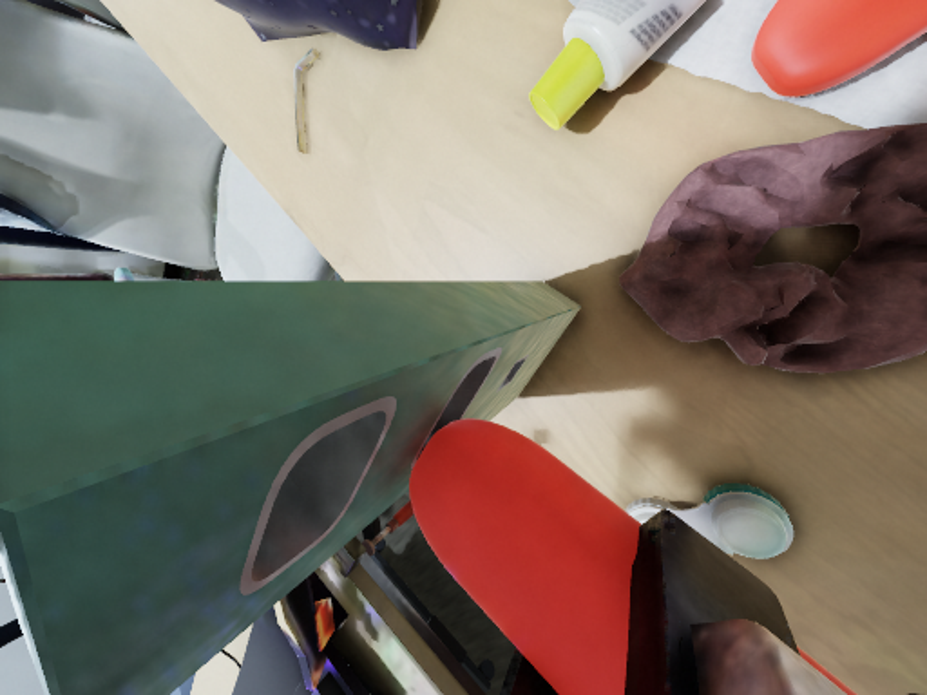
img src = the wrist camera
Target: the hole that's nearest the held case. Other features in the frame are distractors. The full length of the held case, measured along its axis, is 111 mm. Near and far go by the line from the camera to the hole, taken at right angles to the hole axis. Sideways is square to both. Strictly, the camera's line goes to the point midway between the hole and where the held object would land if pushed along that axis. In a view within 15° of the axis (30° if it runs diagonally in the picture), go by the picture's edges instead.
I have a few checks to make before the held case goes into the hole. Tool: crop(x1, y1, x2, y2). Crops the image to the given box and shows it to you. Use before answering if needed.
crop(270, 195, 770, 695)
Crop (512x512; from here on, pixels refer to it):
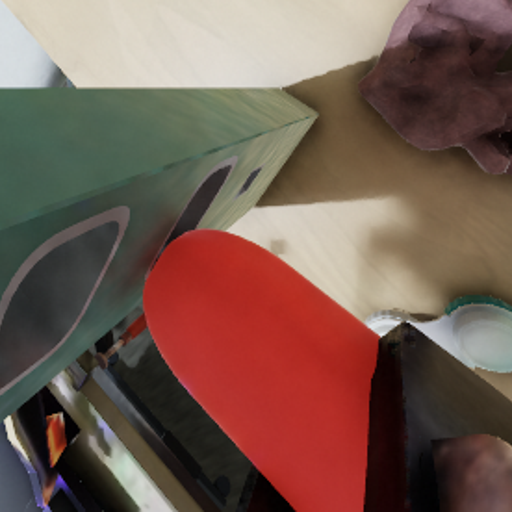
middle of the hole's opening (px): [190, 220]
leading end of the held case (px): [162, 259]
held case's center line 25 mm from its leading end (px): [240, 332]
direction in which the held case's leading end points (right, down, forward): [-0.76, -0.58, 0.30]
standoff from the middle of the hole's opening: 2.5 mm
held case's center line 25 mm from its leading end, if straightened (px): [239, 333]
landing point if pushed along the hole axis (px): [155, 252]

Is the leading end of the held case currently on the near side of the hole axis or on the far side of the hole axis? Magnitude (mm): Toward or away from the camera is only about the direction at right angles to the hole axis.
Hard to tell from this view: probably between 9.0 mm to the near side and 1.0 mm to the far side. I'd look again from closer, or from another side.

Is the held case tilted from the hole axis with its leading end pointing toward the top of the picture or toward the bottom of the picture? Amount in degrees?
down, 0.8°

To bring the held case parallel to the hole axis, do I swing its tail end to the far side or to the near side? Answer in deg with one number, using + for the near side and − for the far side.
+0.6

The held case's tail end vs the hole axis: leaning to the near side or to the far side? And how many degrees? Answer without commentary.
far side, 0.6°
